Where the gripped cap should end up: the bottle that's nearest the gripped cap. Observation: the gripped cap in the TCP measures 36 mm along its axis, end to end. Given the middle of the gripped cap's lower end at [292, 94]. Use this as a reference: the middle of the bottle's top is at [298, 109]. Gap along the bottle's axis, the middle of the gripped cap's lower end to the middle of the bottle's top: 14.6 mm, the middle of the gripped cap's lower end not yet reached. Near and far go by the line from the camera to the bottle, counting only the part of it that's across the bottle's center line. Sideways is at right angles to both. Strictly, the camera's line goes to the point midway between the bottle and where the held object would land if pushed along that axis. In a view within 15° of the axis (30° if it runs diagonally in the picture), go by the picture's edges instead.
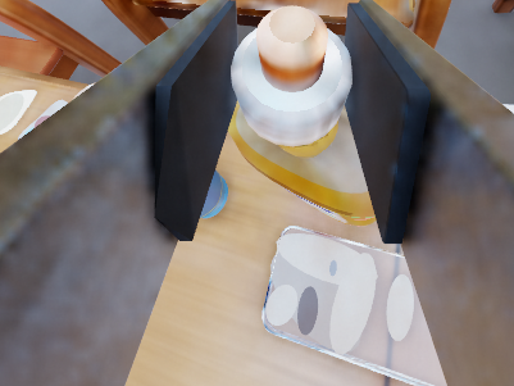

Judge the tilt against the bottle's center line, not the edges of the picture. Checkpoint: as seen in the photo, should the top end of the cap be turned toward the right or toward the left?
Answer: left
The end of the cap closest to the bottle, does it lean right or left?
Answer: It leans left.
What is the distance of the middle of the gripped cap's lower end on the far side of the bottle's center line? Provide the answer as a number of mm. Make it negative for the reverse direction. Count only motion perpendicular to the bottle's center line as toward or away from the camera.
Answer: 0
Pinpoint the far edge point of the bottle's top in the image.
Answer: [284, 79]
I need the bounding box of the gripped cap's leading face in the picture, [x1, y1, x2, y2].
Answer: [240, 49, 343, 146]
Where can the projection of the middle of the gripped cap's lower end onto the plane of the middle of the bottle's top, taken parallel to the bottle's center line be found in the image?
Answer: [300, 110]
